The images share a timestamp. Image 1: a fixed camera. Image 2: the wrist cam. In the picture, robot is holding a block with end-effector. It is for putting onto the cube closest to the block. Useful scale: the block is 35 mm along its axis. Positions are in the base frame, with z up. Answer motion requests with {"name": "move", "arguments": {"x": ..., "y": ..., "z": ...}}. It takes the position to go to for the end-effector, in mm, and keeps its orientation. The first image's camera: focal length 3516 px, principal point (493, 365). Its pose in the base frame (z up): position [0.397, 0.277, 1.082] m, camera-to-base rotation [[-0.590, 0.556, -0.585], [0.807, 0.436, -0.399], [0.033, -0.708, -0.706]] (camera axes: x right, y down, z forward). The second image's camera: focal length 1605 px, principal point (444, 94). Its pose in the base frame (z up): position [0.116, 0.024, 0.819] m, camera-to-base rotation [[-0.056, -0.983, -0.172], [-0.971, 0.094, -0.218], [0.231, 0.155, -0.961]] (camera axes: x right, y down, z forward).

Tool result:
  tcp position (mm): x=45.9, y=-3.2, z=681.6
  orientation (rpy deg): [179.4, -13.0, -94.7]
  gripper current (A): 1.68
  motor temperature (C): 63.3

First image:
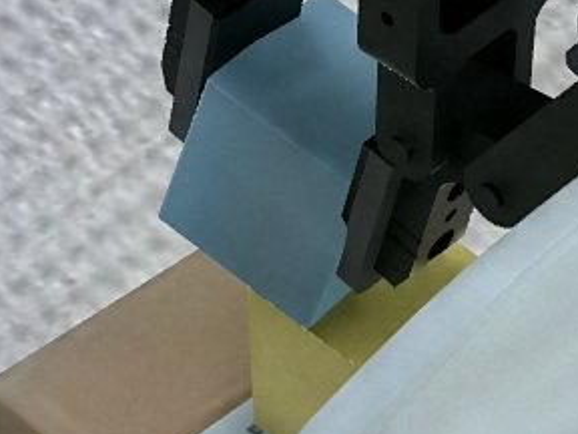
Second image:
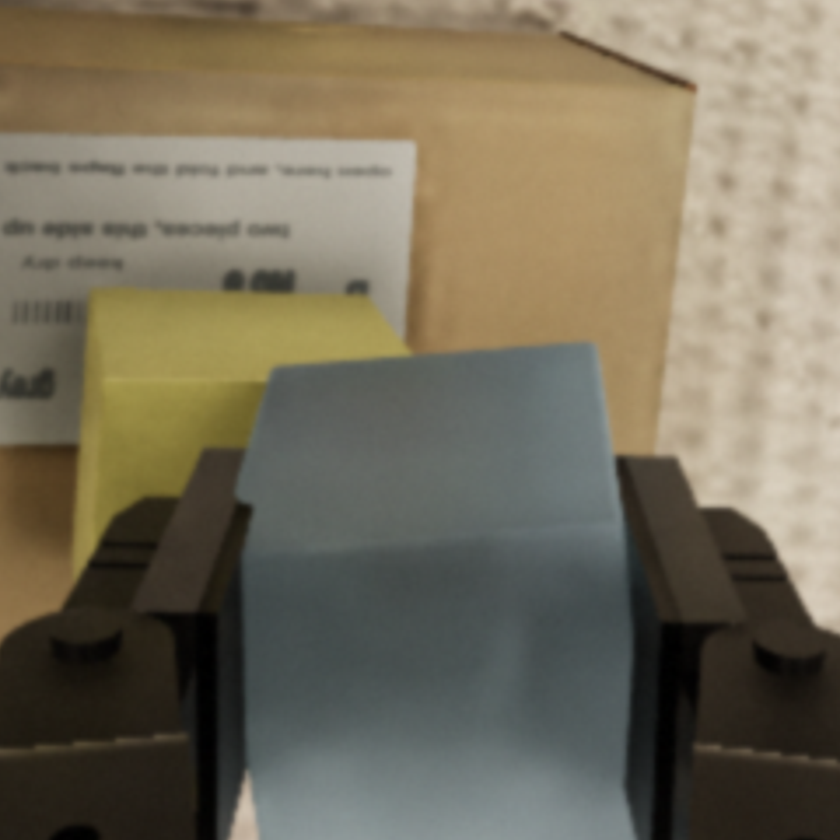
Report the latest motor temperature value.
63.3 C

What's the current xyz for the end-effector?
x=45.9, y=-3.2, z=681.6
